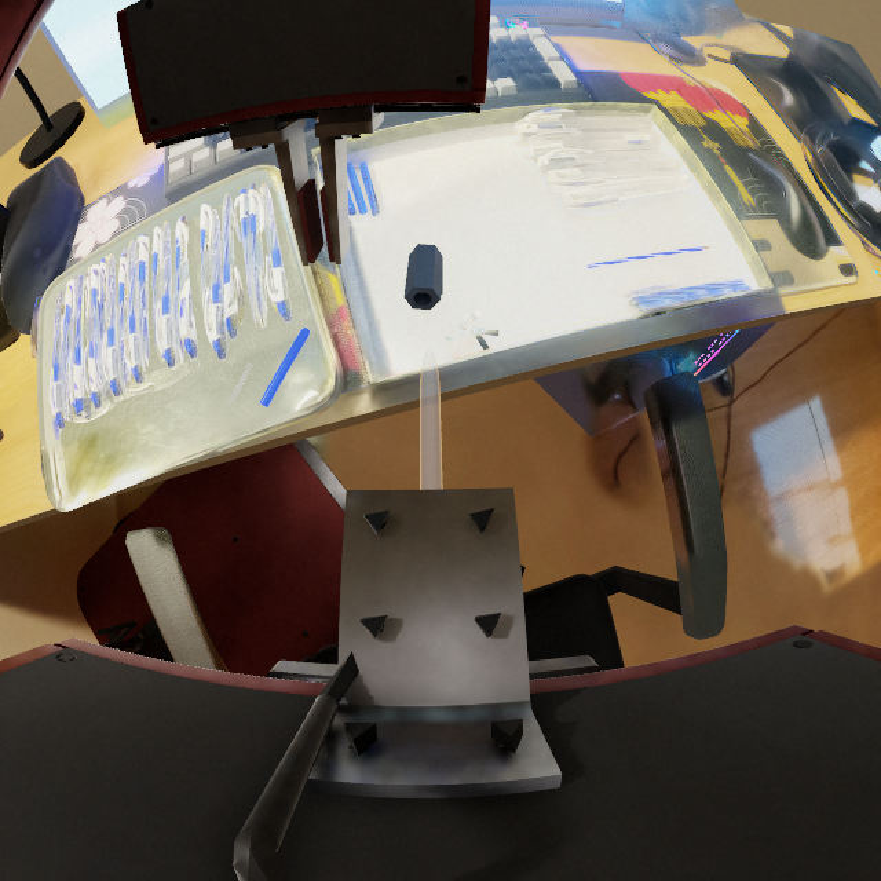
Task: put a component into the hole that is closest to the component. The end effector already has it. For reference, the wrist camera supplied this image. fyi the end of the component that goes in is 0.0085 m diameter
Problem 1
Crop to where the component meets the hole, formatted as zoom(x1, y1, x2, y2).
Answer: zoom(330, 270, 480, 420)
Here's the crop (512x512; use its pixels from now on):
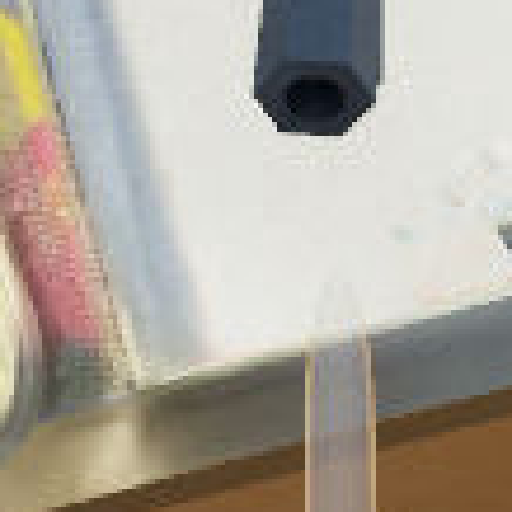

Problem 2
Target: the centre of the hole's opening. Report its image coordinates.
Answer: [314, 99]

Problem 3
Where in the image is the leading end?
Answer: [337, 279]

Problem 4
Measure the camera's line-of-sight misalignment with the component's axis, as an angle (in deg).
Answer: 52

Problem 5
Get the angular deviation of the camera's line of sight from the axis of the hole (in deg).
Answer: 45

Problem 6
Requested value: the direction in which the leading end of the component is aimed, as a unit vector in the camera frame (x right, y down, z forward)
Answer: [-0.02, -0.89, 0.45]

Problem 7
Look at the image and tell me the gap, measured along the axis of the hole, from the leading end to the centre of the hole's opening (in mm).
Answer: 33

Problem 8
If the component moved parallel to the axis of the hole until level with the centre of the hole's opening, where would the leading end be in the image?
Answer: [348, 109]

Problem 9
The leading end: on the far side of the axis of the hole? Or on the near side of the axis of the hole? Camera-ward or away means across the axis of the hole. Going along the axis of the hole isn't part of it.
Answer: Far side

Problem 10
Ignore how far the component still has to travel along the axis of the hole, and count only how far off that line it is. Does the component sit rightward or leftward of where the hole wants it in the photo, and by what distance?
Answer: Rightward, 5 mm

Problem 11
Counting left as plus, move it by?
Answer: 5 mm
